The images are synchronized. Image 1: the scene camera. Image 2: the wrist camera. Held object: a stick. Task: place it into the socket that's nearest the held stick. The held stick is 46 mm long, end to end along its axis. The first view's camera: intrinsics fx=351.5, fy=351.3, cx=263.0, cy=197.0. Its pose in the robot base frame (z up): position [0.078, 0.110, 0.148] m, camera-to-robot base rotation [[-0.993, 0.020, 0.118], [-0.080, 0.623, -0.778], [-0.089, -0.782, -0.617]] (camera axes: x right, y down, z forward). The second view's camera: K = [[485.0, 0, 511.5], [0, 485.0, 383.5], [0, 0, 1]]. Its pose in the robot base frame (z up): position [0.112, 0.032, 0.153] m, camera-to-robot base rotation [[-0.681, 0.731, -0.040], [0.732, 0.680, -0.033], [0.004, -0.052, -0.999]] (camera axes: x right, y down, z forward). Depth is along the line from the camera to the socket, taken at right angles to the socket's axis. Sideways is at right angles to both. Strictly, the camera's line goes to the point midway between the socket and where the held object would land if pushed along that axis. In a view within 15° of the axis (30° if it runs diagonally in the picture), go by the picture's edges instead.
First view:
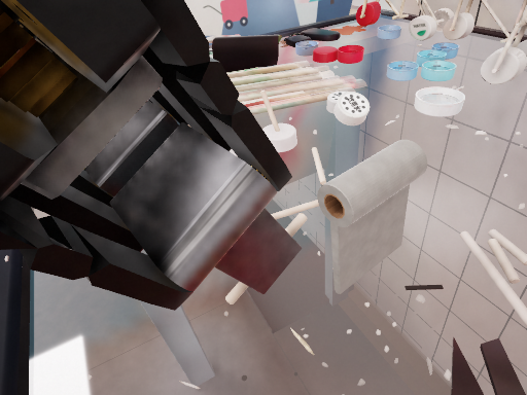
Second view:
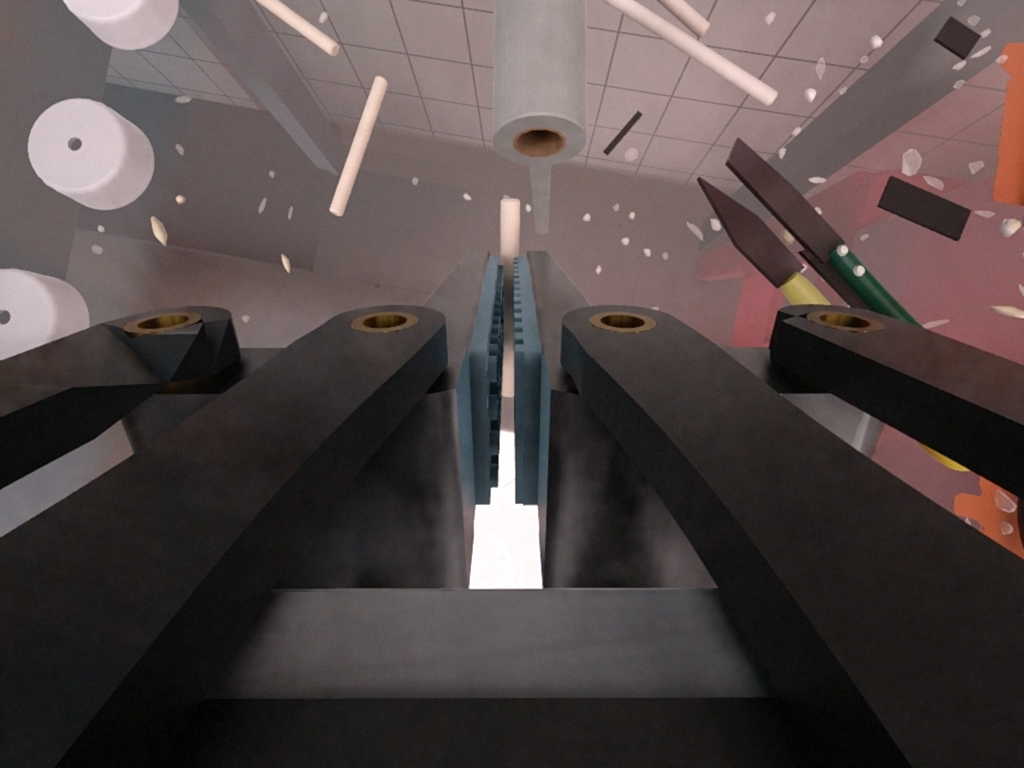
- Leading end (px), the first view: [304, 215]
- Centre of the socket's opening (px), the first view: [334, 206]
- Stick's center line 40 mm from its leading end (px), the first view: [238, 290]
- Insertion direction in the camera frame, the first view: [0.79, -0.44, 0.44]
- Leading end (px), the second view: [510, 198]
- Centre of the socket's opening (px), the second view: [539, 143]
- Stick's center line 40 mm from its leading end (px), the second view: [508, 372]
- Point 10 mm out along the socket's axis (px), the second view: [539, 189]
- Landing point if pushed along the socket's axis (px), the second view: [510, 148]
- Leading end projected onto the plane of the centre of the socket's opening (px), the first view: [323, 203]
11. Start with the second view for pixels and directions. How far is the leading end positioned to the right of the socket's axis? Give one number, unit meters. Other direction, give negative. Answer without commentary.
-0.0061
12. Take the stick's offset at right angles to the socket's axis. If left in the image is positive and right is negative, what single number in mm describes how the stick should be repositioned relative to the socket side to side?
-6.1 mm
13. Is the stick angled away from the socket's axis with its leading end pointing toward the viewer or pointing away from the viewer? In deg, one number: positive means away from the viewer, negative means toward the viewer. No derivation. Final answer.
-27
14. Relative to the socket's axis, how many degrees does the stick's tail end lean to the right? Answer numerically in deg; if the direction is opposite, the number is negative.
-1
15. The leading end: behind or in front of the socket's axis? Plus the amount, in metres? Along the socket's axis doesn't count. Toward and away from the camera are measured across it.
Behind, 0.0019 m
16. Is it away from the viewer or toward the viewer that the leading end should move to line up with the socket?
Toward
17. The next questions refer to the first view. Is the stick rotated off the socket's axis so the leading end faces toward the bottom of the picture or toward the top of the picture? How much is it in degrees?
Up, 16°
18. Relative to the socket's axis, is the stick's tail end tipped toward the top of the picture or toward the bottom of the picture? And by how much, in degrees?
Down, 16°
